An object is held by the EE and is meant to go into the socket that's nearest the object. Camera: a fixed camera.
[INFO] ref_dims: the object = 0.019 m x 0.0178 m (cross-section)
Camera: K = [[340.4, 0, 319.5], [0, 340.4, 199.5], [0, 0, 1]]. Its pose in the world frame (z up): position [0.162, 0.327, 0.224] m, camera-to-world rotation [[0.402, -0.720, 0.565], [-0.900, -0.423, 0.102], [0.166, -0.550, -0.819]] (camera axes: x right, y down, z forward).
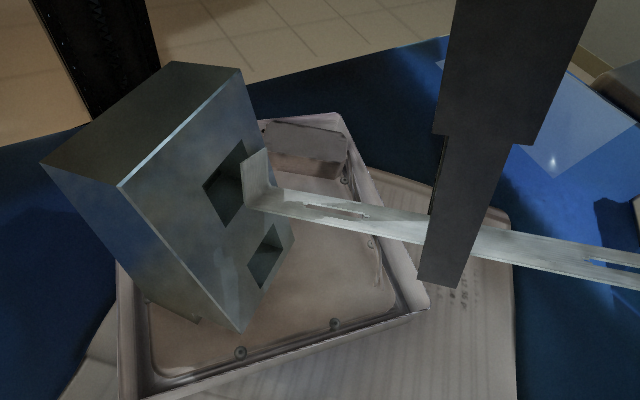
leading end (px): [255, 176]
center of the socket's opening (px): [233, 184]
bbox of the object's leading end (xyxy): [239, 146, 267, 207]
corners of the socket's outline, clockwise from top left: [241, 138], [258, 182], [225, 228], [201, 186]
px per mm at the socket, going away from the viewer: 1.6
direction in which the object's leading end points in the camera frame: [-0.94, -0.18, 0.29]
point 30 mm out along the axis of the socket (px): [306, 203]
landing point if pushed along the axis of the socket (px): [249, 174]
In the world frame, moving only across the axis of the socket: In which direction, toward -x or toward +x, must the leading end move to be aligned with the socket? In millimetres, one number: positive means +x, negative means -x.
-9.2
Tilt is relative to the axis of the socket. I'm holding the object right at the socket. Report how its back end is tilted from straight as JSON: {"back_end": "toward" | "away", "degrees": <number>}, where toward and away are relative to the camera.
{"back_end": "away", "degrees": 4}
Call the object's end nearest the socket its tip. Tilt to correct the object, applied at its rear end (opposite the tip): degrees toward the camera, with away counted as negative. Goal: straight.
4°
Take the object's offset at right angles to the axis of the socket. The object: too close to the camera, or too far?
Too far
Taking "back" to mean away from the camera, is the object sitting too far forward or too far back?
too far back
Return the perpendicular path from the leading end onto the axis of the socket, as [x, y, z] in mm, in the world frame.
[-9.2, 1.2, 3.8]
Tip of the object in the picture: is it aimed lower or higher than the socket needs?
lower
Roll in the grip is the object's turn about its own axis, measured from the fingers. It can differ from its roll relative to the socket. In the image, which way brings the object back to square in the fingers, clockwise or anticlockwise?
anticlockwise
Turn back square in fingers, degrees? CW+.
-14°
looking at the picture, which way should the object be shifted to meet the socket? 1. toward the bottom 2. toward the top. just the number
1
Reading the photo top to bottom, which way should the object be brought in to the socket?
Toward the bottom
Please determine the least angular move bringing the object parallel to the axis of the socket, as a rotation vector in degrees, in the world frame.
[-1, -2, -5]
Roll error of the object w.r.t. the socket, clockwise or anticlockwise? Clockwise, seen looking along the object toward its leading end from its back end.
clockwise
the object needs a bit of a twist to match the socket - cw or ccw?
ccw
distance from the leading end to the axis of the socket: 10.0 mm
